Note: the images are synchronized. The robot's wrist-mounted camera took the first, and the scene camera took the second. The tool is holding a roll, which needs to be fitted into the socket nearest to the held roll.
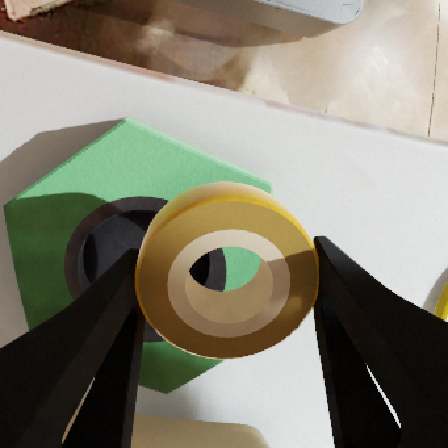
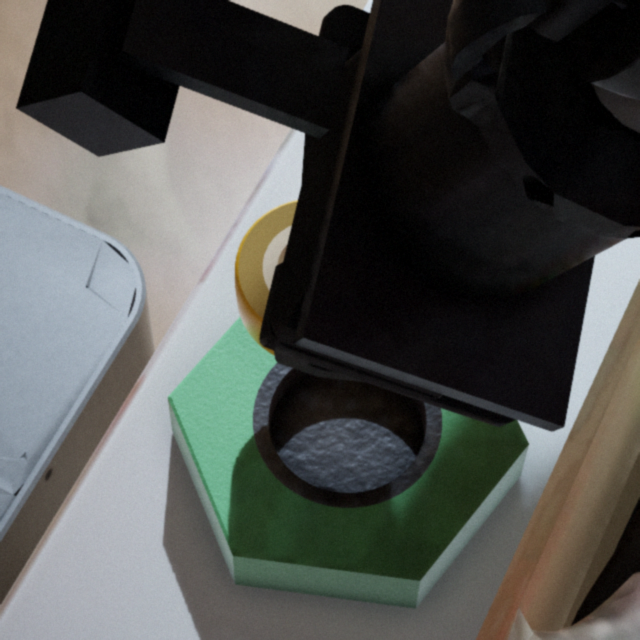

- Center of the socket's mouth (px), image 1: (144, 274)
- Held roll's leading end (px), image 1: (223, 258)
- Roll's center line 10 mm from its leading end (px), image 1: (226, 272)
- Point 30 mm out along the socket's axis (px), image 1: (140, 315)
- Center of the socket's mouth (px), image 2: (347, 419)
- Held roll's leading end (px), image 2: (314, 296)
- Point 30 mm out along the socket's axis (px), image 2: (350, 373)
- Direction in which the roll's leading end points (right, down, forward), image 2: [-0.01, 0.41, 0.91]
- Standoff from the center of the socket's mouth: 26.7 mm
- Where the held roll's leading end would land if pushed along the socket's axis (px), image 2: (313, 339)
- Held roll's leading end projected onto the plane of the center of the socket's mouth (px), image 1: (212, 230)
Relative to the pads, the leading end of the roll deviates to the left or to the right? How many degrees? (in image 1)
Left, 4.6 degrees
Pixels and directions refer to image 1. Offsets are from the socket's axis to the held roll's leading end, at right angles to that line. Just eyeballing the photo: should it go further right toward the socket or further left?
It should go further left.
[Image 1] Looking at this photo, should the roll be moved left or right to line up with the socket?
It should be moved left.
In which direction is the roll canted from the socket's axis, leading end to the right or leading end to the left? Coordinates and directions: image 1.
Right
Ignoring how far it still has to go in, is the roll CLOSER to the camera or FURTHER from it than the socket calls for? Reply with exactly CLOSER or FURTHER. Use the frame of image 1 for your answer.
CLOSER
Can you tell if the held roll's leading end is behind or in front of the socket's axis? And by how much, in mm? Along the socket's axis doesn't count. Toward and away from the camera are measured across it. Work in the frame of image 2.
Behind, 25.0 mm
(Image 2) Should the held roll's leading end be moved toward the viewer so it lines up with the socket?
Yes
